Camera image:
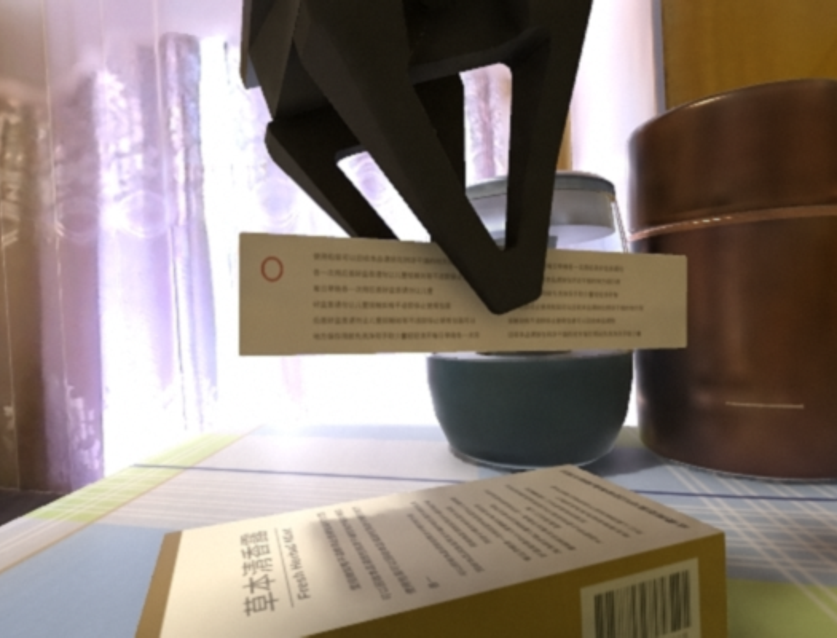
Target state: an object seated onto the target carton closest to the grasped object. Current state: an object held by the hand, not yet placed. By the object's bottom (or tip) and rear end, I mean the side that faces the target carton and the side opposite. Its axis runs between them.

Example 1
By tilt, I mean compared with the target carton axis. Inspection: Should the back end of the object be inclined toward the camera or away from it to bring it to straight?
The back end should be inclined 2° toward the camera.

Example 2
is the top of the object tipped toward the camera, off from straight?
no

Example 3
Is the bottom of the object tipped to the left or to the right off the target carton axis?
Left

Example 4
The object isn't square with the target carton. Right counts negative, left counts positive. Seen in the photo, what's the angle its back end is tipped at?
-3°

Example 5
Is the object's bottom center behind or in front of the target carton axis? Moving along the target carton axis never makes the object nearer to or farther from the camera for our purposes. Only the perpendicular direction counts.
Behind

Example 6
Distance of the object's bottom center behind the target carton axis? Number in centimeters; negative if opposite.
0.88

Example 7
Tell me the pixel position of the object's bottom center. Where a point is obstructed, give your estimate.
[464, 347]

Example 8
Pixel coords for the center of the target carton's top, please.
[429, 531]

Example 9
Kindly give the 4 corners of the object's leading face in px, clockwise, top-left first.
[236, 347], [597, 342], [687, 347], [238, 356]

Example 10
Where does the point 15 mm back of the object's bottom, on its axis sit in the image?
[464, 295]

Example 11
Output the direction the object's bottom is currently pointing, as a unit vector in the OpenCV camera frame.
[0.00, 1.00, 0.00]

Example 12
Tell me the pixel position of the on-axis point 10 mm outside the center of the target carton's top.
[427, 496]

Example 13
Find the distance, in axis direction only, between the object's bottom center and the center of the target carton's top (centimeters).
4.98 cm

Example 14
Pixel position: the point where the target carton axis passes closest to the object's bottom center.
[420, 352]

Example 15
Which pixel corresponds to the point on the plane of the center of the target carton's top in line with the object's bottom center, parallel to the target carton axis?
[472, 518]
